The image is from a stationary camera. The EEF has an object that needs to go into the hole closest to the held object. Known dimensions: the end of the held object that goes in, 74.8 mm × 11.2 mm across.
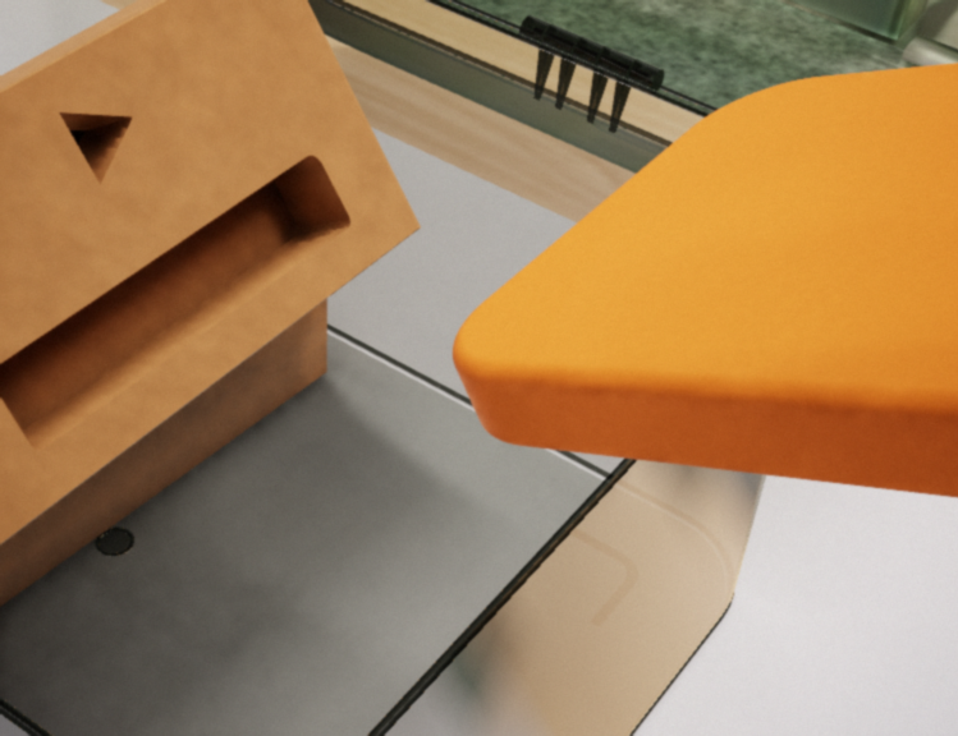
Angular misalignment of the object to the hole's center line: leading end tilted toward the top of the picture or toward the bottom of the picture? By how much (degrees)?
Up, 4.5 degrees
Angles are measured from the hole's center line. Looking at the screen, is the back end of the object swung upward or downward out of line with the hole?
downward
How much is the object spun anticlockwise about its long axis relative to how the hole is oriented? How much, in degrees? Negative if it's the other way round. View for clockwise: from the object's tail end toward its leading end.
0.6
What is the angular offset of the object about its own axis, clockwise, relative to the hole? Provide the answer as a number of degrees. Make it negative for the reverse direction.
-0.6
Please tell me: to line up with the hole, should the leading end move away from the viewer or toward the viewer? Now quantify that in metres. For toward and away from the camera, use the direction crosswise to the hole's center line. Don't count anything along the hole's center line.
0.000 m
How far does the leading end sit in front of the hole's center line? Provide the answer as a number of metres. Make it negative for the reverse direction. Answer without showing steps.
0.000
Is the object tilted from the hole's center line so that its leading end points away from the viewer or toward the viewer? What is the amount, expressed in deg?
Toward, 1.7 degrees
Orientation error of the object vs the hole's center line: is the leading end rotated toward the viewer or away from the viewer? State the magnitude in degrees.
Toward, 1.7 degrees
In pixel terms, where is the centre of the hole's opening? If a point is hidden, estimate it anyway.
(185, 292)
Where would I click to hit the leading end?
(601, 244)
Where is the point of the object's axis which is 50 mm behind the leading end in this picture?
(935, 241)
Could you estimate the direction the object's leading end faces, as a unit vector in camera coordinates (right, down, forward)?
[-0.69, -0.05, 0.73]
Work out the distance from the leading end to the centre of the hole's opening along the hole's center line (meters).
0.107 m
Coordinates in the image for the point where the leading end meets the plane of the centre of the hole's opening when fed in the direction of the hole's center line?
(187, 292)
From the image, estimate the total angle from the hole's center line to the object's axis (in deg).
4.8 degrees
